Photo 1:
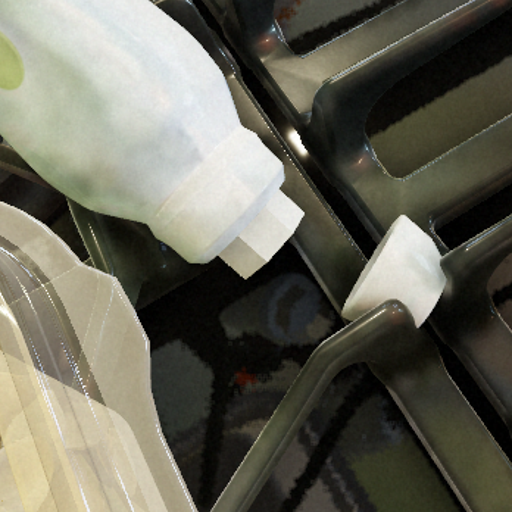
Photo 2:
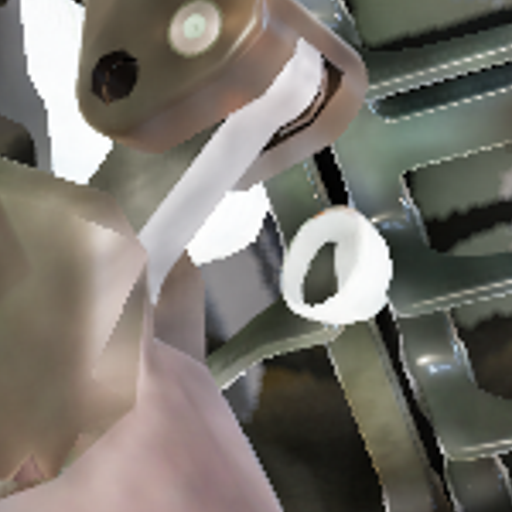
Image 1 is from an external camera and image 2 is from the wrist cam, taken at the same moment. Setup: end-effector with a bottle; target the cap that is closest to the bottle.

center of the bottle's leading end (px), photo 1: [272, 244]
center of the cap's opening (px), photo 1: [370, 263]
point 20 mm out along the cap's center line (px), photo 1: [307, 225]
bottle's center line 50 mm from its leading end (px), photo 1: [135, 120]
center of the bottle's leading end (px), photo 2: [227, 209]
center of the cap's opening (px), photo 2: [321, 258]
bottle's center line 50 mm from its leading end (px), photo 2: [111, 148]
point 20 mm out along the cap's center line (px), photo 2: [269, 225]
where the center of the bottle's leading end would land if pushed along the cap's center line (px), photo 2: [294, 251]
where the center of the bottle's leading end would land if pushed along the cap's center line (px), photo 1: [351, 293]
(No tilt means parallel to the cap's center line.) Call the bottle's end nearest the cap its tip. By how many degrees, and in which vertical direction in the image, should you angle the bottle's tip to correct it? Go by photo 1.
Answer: 11° up
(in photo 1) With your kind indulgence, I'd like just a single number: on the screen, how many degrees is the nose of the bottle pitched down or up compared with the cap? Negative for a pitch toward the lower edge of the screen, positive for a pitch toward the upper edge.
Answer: -11°
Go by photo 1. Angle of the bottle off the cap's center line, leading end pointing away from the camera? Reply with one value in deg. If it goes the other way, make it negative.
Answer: 16
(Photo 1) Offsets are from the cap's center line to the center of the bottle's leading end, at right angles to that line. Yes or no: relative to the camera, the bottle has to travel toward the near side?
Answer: Yes
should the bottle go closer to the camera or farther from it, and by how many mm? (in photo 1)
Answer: closer to the camera, 7.1 mm
